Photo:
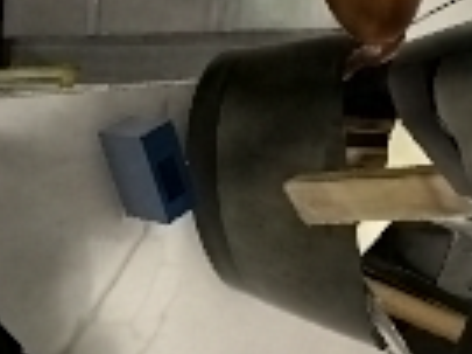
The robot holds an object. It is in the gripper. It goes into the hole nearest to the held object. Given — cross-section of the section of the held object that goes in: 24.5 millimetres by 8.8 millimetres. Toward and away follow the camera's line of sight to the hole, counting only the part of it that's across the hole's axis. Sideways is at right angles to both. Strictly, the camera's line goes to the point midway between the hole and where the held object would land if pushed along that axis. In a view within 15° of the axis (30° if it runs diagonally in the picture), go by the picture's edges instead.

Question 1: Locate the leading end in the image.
(299, 199)
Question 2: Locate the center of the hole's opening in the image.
(171, 178)
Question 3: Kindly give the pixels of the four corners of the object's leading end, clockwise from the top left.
(282, 186), (295, 176), (316, 212), (303, 223)
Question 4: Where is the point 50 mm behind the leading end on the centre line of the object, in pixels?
(349, 195)
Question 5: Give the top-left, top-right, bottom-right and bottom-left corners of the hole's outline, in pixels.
(156, 163), (173, 153), (185, 192), (169, 203)
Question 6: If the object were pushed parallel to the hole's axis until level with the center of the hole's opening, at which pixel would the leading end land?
(171, 178)
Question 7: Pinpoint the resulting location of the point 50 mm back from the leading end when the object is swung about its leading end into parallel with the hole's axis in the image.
(376, 212)
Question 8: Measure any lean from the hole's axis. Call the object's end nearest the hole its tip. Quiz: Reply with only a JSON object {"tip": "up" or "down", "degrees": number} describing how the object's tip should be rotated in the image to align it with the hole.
{"tip": "up", "degrees": 6}
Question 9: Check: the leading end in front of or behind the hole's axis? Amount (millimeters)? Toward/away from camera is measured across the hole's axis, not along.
Unclear from this view: somewhere between 6 mm in front and 5 mm behind. I'd look again from closer, or from another side.
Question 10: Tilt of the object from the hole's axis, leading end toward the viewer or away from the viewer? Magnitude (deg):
Away, 22 degrees
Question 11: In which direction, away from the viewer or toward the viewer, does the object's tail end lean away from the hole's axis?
Toward
